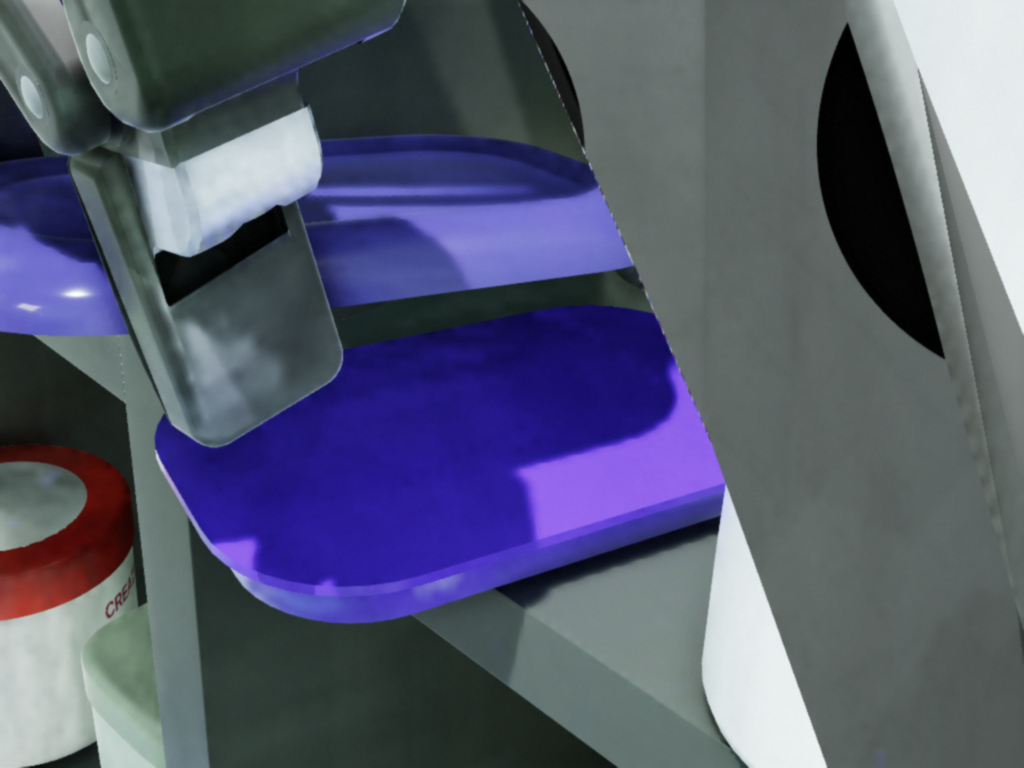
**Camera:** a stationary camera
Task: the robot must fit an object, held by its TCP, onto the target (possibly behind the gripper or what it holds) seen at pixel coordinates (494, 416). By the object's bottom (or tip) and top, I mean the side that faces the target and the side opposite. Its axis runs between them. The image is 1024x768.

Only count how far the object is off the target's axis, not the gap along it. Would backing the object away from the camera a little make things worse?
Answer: No
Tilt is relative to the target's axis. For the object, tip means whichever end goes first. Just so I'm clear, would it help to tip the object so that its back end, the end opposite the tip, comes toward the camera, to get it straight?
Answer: Yes
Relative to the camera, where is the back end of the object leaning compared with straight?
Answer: Away from the camera
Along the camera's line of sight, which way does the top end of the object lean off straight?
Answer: Away from the camera
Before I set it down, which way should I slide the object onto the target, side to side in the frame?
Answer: Right
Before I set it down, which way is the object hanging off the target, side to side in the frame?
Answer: Left
